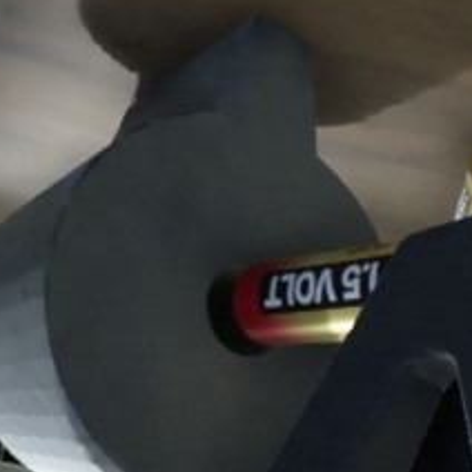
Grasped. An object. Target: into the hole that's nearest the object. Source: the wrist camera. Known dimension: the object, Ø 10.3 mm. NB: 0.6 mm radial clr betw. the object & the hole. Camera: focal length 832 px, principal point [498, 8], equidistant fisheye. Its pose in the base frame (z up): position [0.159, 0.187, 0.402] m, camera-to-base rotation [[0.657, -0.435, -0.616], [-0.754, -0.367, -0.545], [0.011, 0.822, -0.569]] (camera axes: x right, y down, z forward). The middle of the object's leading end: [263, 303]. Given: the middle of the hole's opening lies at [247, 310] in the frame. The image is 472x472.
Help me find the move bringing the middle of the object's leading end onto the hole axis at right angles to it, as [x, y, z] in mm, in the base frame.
[0.2, 1.6, 1.2]
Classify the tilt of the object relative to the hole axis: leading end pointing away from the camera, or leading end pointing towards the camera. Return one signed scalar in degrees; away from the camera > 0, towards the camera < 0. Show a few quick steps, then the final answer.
If it were straight, the object would be seen about 34° from end-on
It's seen about 41° from end-on
Its tail end leans 41 - 34 = 7° away from the camera, so its leading end points towards the camera
Answer: -7
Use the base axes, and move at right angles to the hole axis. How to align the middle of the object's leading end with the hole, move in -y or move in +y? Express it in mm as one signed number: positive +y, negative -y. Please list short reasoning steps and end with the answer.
Move down in the image ≈ 0.4 mm, along [-0.05, -0.41, 0.91]
Move away from the camera ≈ -1.9 mm, along [-0.10, -0.90, -0.41]
y: 0.4 × -0.41 + -1.9 × -0.9 = 1.5 mm
Answer: 1.5
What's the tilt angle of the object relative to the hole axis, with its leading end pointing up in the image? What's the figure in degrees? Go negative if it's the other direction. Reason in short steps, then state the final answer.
Leading end at [263, 303]
10 mm back along its center line: [319, 298]
If it were straight, that would be at [310, 291]
The difference has a component of 8.4 px down in the image
At about 8.67 px/mm, that's 8.4 / 8.67 = 1.0 mm
Its tail end leans asin(1.0 / 10) = 6° that way, so its leading end points up in the image
Answer: 6
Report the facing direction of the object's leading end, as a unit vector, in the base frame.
[-0.97, 0.25, -0.04]
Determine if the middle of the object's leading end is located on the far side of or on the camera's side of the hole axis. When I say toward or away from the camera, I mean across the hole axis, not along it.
Far side
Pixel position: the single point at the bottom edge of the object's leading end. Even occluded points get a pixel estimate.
[272, 343]
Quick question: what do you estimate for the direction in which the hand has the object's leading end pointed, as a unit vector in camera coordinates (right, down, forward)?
[-0.83, 0.29, 0.48]
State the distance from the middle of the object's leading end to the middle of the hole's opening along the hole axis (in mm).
1.0
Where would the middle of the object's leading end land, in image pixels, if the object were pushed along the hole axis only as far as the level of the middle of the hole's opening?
[258, 304]
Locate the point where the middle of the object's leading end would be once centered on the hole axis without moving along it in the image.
[251, 309]
